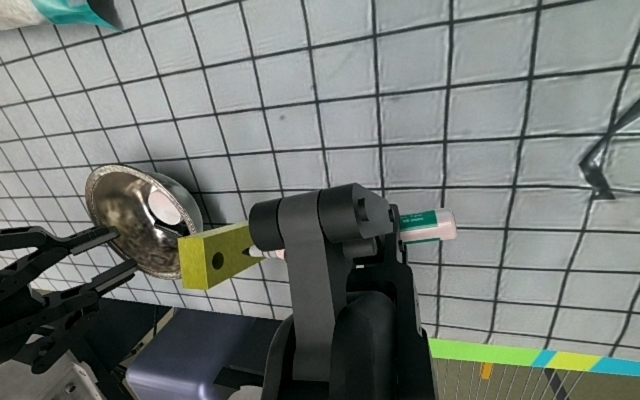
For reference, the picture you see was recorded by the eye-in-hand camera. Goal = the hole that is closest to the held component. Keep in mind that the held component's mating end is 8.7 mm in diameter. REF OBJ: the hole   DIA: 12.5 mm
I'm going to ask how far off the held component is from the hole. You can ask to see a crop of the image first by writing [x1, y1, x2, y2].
[170, 190, 270, 290]
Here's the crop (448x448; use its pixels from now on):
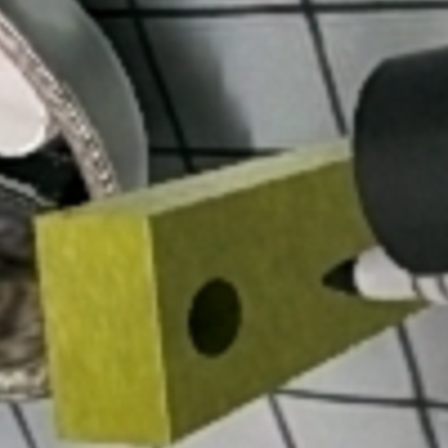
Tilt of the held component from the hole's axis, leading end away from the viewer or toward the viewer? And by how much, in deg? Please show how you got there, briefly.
If it were straight, the held component would be seen about 55° from end-on
It's seen about 54° from end-on
Its rear end leans 55 - 54 = 1° toward the viewer, so its leading end points away from the viewer
=> away, 1°
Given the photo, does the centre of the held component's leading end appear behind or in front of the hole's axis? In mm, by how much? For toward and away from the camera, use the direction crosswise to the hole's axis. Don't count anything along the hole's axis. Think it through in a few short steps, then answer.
Leading end at (323, 280), hole at (215, 317)
Gap along the axis ≈ 24.4 mm
Pushed straight in, it lands at (192, 278)
Its miss has a component of 26.6 px toward the viewer
Scale that way ≈ 4.26 px/mm
Offset = 26.6 / 4.26 = 6.2 mm
=> in front, 6.2 mm
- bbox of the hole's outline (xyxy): [188, 278, 241, 357]
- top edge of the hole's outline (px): (219, 278)
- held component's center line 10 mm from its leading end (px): (379, 272)
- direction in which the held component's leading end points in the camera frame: [-0.93, 0.18, 0.33]
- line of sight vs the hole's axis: 51°
